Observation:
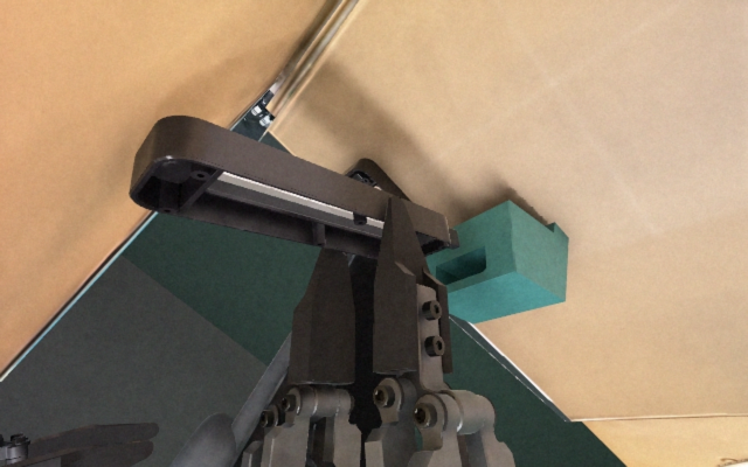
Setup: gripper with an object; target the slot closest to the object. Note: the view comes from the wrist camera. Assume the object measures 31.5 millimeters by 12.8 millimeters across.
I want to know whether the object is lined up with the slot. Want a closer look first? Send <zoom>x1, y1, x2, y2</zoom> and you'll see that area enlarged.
<zoom>140, 0, 590, 450</zoom>
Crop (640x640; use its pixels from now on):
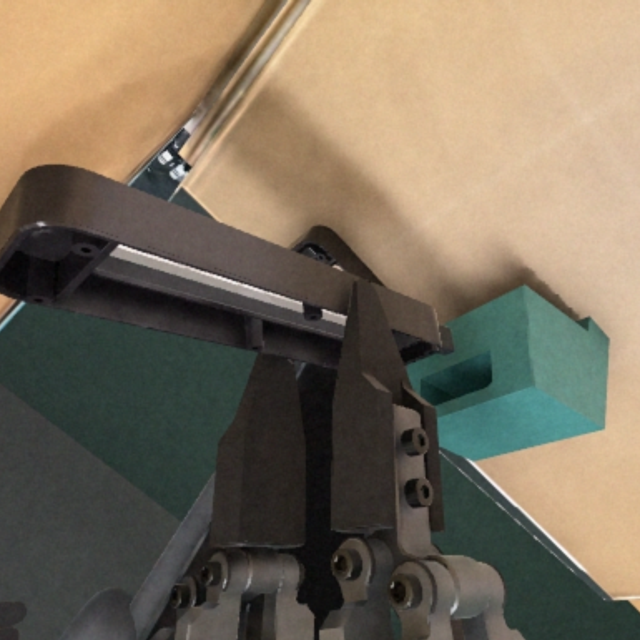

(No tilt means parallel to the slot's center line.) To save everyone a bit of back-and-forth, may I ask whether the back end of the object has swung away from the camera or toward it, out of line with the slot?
Toward

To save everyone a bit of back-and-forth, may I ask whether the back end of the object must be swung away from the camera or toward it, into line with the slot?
Away

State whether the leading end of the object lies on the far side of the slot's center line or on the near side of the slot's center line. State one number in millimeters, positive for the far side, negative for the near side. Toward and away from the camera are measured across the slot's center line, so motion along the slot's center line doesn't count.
-3.3

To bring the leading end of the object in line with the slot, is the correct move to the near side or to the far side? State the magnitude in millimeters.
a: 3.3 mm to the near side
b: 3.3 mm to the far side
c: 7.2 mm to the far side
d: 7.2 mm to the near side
b

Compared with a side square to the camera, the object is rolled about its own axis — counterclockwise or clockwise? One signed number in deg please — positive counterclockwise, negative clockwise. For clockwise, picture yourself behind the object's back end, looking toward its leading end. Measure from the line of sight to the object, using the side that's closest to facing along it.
32

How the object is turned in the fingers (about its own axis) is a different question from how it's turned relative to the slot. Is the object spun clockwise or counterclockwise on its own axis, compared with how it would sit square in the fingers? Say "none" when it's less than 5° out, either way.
none

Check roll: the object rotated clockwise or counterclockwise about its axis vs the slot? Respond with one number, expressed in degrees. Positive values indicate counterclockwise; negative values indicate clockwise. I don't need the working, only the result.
1

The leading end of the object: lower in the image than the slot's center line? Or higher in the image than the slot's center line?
higher

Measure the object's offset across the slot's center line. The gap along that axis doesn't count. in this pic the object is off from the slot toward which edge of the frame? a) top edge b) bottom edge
a

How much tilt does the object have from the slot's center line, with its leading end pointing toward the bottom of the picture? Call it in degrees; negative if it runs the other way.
-8

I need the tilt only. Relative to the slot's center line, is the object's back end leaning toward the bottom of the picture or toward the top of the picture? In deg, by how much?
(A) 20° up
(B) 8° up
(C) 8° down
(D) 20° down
C
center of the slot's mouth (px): (453, 381)
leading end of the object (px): (422, 351)
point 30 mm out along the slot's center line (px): (392, 348)
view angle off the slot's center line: 48°
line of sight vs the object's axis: 38°
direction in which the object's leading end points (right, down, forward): [0.71, 0.20, 0.68]

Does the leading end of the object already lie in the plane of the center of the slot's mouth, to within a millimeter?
no
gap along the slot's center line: 20.9 mm
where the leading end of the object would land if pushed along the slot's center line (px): (464, 375)
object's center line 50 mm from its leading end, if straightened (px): (299, 282)
